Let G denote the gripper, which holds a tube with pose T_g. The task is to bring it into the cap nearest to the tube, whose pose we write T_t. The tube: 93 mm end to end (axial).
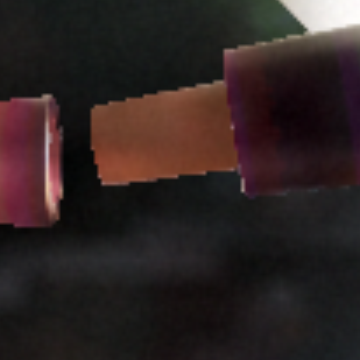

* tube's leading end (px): x=96, y=146
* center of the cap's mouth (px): x=54, y=161
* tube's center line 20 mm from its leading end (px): x=239, y=122
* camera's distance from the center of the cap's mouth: 19.5 cm
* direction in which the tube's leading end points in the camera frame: [-0.97, 0.16, 0.17]
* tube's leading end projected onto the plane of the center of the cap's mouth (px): x=52, y=146
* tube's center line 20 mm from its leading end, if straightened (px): x=241, y=144
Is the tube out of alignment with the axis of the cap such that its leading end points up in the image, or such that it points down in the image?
down
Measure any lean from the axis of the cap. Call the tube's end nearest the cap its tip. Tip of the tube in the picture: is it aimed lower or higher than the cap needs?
lower
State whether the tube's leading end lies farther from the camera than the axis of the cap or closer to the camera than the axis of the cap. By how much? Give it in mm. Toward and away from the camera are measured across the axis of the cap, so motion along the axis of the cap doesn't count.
Unclear from this view: somewhere between 9 mm closer and 7 mm farther. A closer look or another angle would help.
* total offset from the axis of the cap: 3 mm
